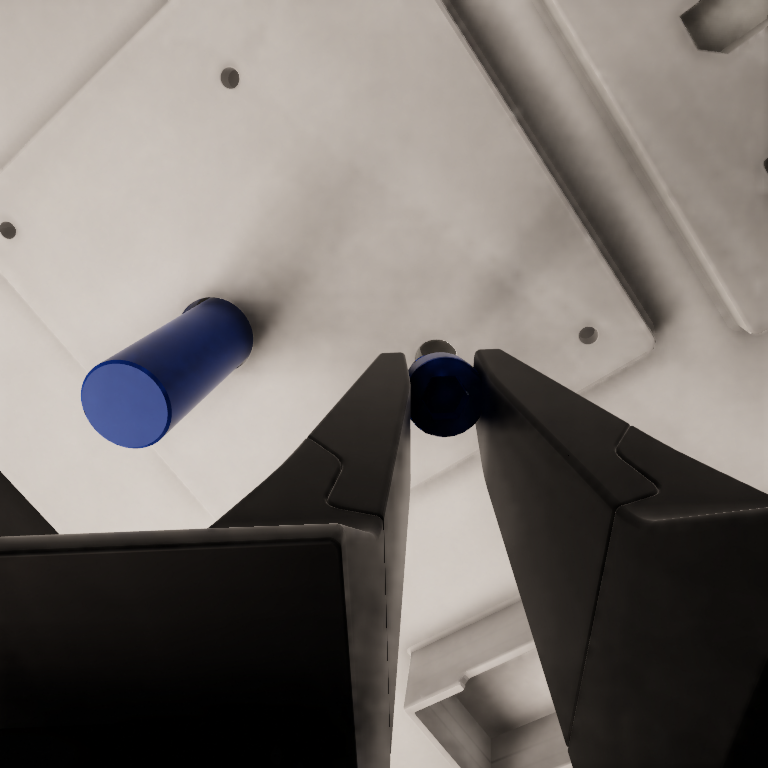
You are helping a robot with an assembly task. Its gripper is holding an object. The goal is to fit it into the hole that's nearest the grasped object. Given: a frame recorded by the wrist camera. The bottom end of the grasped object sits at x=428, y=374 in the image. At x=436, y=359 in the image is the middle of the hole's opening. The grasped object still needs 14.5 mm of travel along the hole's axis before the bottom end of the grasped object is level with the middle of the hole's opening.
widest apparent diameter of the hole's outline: 41 px
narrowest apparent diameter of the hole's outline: 39 px
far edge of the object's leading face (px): x=425, y=395
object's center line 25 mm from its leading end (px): x=443, y=394
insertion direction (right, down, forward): [0.14, -0.35, 0.93]
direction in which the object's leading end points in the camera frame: [-0.02, -0.14, 0.99]
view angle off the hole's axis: 18.7°
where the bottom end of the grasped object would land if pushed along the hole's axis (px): x=434, y=352
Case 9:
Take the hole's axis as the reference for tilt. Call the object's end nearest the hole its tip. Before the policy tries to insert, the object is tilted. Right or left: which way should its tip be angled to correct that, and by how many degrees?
Right, 6.7 degrees
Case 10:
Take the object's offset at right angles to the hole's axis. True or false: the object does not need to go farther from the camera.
False
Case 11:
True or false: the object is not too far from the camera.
True
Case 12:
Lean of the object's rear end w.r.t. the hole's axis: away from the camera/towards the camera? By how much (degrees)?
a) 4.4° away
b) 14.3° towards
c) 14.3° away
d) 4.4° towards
b
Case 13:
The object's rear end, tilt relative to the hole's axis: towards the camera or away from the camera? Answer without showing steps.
towards
